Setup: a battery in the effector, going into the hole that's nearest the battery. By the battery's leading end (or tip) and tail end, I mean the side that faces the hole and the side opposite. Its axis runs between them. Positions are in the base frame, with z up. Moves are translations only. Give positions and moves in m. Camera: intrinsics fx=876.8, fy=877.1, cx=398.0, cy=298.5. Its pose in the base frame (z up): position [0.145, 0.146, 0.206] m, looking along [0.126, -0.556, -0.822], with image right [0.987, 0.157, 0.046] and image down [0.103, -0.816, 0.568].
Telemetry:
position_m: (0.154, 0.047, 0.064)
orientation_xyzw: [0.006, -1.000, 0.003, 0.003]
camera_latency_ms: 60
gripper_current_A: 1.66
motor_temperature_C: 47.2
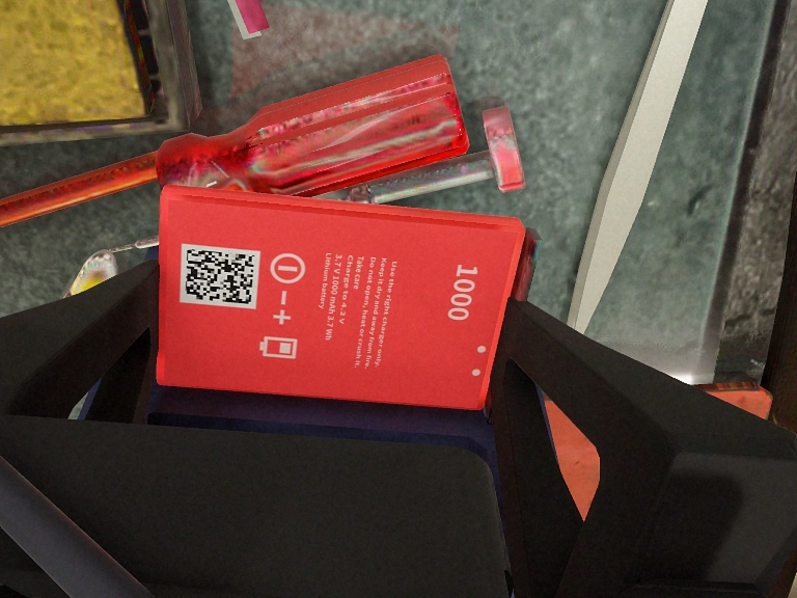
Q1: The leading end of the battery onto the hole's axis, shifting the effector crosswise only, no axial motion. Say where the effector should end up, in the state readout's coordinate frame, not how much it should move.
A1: (0.153, 0.047, 0.068)
